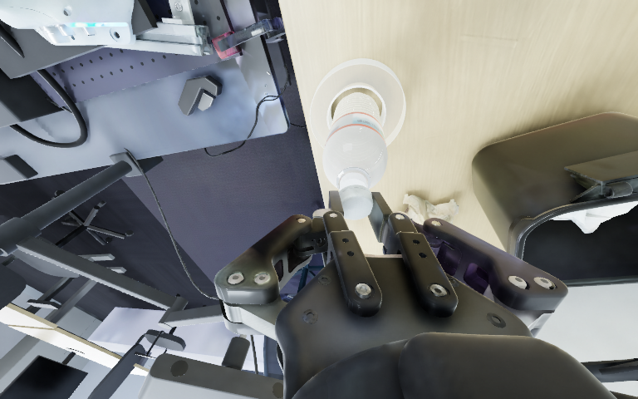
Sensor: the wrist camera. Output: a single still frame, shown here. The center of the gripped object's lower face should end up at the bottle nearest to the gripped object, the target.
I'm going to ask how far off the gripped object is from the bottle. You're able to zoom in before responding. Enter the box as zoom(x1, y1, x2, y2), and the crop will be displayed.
zoom(290, 140, 390, 240)
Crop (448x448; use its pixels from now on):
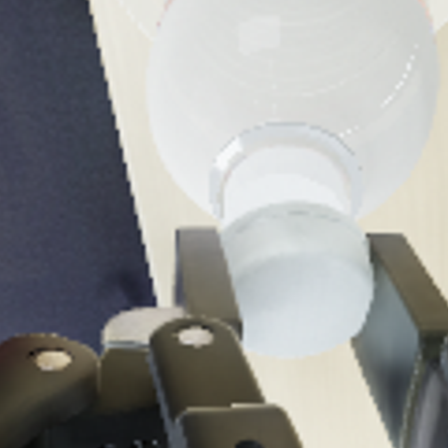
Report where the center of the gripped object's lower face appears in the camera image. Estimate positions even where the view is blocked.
(287, 261)
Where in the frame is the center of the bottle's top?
(283, 225)
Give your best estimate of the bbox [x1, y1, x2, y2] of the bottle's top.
[222, 173, 345, 272]
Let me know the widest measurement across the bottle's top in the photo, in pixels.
124
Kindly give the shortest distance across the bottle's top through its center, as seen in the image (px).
98
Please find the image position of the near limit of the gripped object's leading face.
(291, 200)
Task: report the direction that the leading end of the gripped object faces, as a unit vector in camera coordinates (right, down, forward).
[0.01, -0.70, 0.72]
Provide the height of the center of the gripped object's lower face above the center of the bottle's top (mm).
8.7
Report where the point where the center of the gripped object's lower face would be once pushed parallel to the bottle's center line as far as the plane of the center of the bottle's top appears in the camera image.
(288, 231)
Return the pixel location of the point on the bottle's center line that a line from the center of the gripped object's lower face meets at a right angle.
(281, 254)
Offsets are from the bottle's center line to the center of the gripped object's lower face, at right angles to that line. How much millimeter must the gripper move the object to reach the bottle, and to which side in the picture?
1.0 mm to the left
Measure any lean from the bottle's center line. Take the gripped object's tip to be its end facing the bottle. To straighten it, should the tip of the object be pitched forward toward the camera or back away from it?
The tip should be pitched back away from the camera.
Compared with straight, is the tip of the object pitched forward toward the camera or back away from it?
The tip is pitched forward toward the camera.
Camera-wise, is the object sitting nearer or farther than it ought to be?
farther
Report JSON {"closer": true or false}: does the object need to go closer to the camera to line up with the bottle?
{"closer": true}
